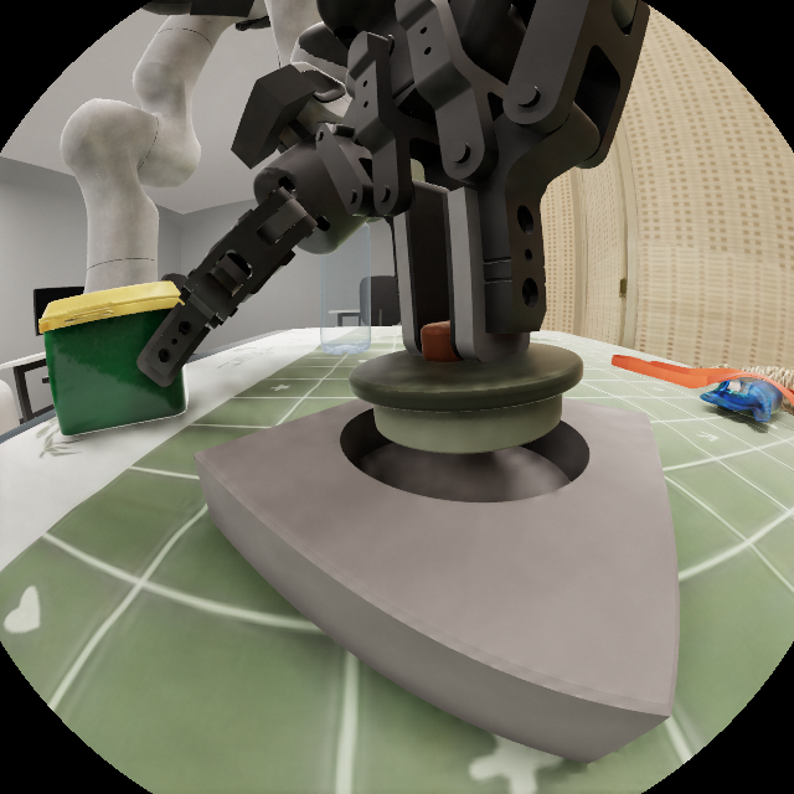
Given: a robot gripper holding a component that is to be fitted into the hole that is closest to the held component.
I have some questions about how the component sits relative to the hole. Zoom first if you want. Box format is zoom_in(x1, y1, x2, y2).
zoom_in(280, 220, 740, 680)
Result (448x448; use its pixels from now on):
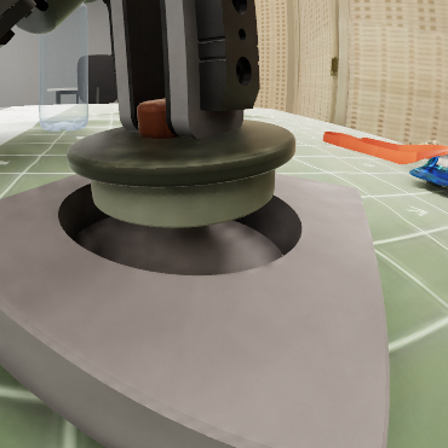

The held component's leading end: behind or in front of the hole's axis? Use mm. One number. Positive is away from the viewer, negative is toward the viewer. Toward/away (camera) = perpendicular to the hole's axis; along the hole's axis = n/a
5

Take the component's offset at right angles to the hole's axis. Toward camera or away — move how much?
5 mm toward the camera.

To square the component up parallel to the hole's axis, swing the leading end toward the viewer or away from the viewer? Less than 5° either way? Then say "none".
none

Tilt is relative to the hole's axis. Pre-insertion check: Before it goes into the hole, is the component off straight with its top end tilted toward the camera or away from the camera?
Its top end is tilted 2° toward the camera.

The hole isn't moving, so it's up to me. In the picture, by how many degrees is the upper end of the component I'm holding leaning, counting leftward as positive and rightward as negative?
6°
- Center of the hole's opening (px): (181, 206)
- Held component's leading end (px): (183, 186)
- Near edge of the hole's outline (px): (174, 274)
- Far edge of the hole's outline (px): (183, 172)
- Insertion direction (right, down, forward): [0.00, 0.96, 0.28]
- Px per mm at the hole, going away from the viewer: 1.4
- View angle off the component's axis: 70°
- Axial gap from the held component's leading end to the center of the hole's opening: 4 mm
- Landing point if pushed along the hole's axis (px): (182, 198)
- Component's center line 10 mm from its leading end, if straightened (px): (185, 150)
